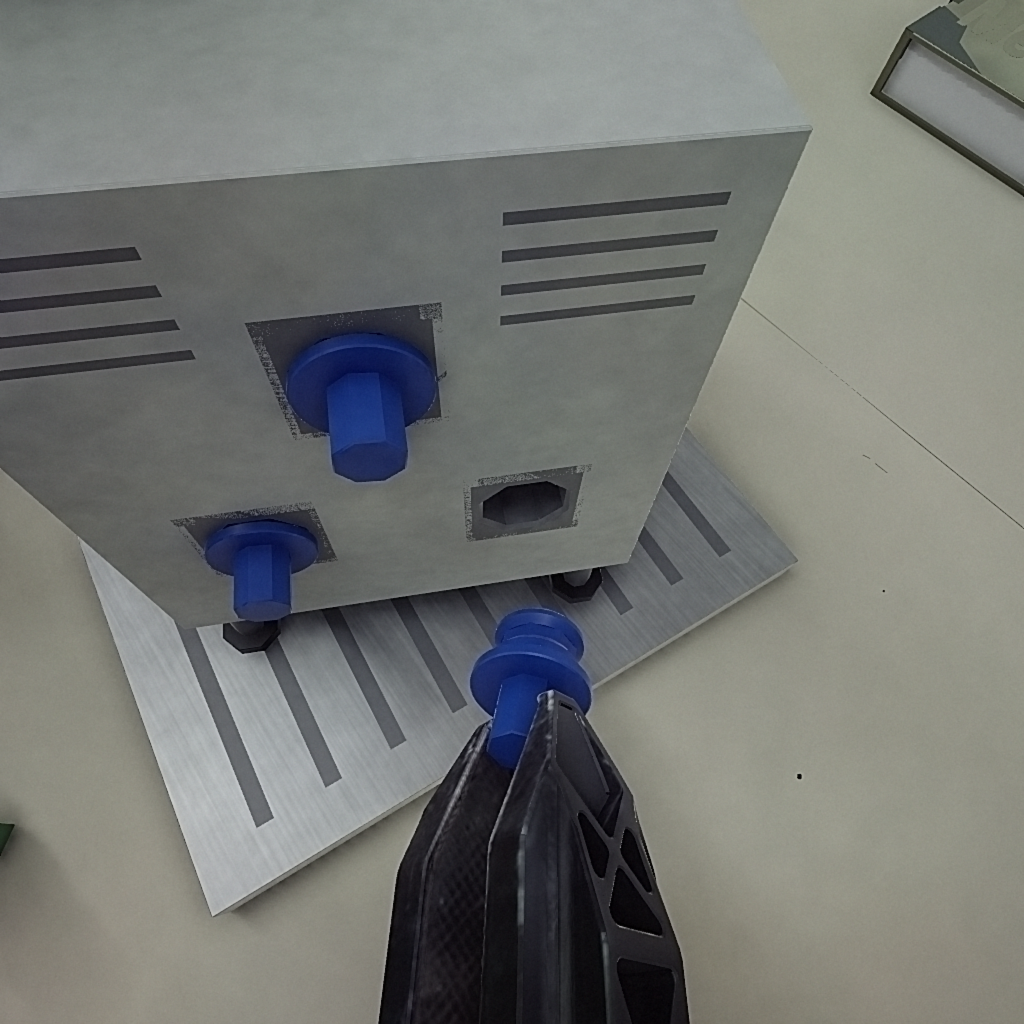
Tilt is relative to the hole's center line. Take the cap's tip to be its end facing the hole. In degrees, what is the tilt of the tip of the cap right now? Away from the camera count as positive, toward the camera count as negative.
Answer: +27°
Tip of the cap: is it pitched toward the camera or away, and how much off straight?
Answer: Away, 27°
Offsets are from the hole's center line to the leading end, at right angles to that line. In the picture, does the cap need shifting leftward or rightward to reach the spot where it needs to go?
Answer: It needs shifting rightward.
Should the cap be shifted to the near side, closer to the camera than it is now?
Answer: No
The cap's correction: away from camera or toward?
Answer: Away from the camera.
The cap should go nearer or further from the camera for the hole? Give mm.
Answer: Further, 1 mm.
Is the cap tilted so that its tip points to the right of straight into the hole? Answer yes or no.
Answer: yes
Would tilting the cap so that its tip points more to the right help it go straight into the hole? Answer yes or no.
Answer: no
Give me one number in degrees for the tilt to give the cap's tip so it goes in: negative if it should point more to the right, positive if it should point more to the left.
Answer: +16°
